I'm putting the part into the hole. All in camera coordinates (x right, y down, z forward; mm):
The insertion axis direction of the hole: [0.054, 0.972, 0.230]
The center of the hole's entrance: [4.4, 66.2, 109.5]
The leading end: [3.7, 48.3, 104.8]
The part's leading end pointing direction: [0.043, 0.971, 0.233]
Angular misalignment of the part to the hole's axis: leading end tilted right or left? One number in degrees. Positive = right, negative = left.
-1

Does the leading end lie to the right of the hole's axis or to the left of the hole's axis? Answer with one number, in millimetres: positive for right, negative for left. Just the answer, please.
0

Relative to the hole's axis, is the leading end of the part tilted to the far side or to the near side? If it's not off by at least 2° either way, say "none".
none

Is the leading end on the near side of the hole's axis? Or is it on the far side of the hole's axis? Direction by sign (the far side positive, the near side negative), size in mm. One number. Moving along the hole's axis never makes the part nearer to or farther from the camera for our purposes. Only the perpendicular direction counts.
0
